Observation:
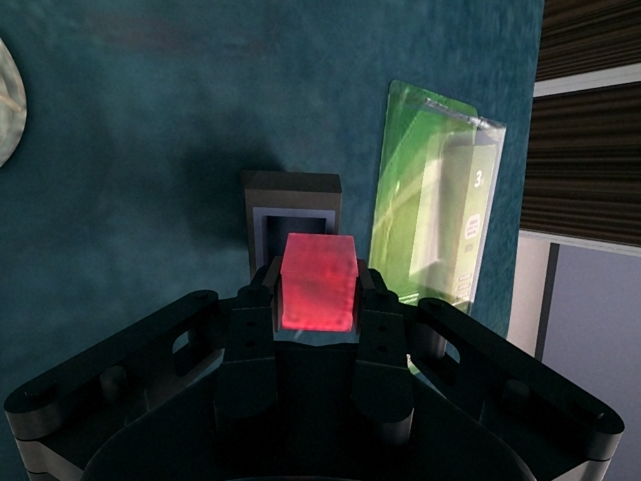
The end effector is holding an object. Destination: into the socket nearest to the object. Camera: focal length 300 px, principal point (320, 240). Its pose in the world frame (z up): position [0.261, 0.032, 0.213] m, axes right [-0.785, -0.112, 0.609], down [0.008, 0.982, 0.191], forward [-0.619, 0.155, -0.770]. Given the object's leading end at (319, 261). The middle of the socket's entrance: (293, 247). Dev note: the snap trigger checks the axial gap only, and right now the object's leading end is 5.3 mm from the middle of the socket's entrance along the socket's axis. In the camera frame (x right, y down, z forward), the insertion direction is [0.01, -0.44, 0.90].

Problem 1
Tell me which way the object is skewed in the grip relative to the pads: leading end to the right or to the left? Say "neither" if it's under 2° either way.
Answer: neither
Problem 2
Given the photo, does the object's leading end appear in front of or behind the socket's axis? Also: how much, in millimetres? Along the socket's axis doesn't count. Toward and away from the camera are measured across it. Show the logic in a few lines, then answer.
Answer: Leading end at (319, 261), socket at (293, 247)
Gap along the axis ≈ 5.3 mm
Pushed straight in, it lands at (319, 257)
Its miss has a component of 7.1 px away from the viewer
Scale that way ≈ 1.53 px/mm
Offset = 7.1 / 1.53 = 4.6 mm
Final answer: behind, 4.6 mm
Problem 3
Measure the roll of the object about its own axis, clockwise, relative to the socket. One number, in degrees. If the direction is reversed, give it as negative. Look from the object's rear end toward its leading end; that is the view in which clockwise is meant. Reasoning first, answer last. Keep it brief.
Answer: Across its leading end, its midline runs from (289, 260) to (350, 263)
Matched to the socket, that would run from (289, 260) to (350, 263)
So it's rolled about 0°
Final answer: 0
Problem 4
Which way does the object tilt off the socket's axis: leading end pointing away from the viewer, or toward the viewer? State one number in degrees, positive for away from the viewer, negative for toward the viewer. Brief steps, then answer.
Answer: If it were straight, the object would be seen about 30° from end-on
It's seen about 35° from end-on
Its rear end leans 35 - 30 = 5° away from the viewer, so its leading end points toward the viewer
Final answer: -5
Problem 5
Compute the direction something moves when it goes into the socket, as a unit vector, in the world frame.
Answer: [-0.57, -0.29, -0.77]
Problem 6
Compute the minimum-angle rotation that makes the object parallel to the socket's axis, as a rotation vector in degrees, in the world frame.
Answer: [5, 0, -3]
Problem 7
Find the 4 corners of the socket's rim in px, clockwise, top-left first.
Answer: (261, 215), (326, 218), (323, 276), (263, 274)
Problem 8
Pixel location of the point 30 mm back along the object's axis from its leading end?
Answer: (318, 298)
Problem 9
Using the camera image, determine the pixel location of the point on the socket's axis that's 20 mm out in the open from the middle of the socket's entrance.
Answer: (290, 265)
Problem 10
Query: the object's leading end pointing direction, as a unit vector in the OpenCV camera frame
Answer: [0.02, -0.52, 0.85]
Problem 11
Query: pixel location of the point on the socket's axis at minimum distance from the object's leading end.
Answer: (293, 251)
